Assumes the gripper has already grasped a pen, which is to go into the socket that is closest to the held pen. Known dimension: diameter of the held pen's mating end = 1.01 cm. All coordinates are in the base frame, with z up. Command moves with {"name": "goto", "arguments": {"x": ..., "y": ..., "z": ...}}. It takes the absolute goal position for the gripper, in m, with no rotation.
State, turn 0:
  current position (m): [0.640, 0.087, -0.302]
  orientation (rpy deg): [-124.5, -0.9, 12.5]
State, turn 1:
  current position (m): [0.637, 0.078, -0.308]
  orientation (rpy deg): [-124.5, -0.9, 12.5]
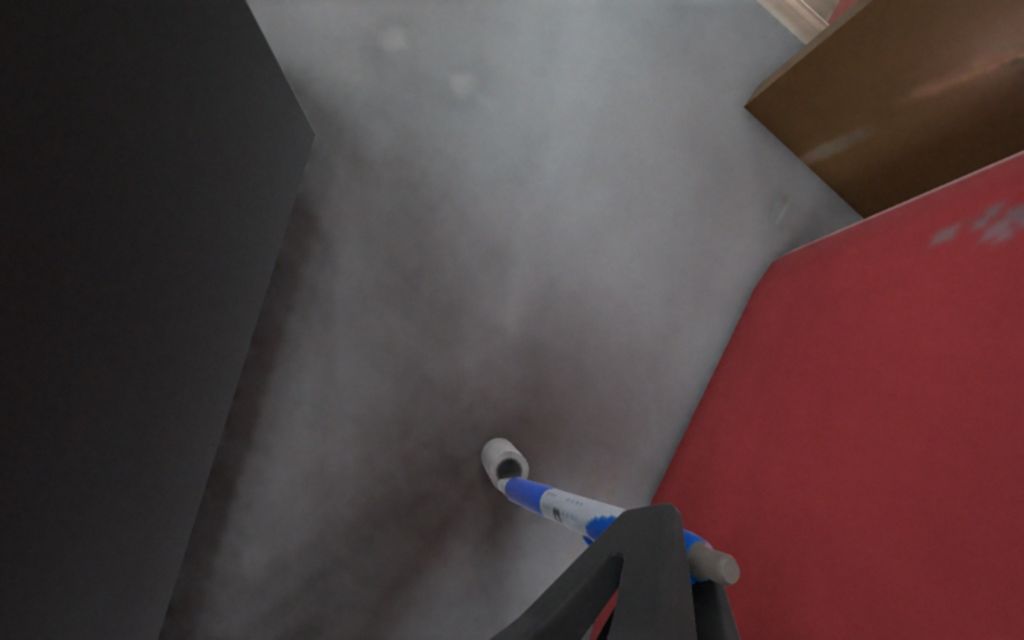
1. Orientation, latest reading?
[-124.5, -0.9, 12.5]
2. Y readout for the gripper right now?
0.078 m
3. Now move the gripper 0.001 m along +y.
{"name": "goto", "arguments": {"x": 0.637, "y": 0.079, "z": -0.308}}
